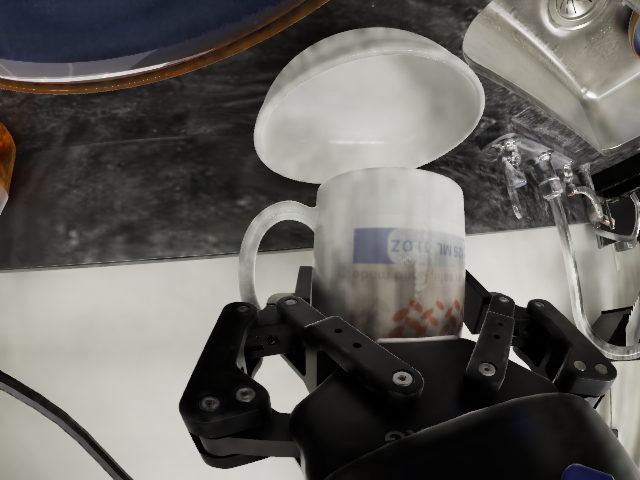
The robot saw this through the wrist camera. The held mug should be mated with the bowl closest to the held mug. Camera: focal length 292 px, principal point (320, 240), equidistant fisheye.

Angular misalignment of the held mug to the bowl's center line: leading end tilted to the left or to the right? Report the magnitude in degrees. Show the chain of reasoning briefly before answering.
Leading end at (390, 194)
50 mm back along its center line: (388, 285)
If it were straight, that would be at (408, 283)
The difference has a component of 20.6 px to the left
At about 1.86 px/mm, that's 20.6 / 1.86 = 11.1 mm
Its rear end leans asin(11.1 / 50) = 13° that way, so its leading end points to the right
=> right, 13 deg

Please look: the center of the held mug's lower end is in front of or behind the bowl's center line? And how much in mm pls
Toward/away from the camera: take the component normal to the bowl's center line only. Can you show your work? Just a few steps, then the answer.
Leading end at (390, 194), bowl at (374, 137)
Gap along the axis ≈ 37.5 mm
Pushed straight in, it lands at (375, 138)
Its miss has a component of 0.9 px away from the viewer
Scale that way ≈ 0.8 px/mm
Offset = 0.9 / 0.8 = 1.1 mm
=> behind, 1.1 mm
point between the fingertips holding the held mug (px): (382, 276)
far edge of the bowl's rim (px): (385, 176)
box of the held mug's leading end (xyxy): [317, 165, 461, 213]
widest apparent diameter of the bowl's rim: 223 px
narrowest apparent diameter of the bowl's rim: 118 px
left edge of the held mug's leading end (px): (321, 196)
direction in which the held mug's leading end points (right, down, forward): [0.06, -0.99, 0.15]
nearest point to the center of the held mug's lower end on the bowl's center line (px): (389, 194)
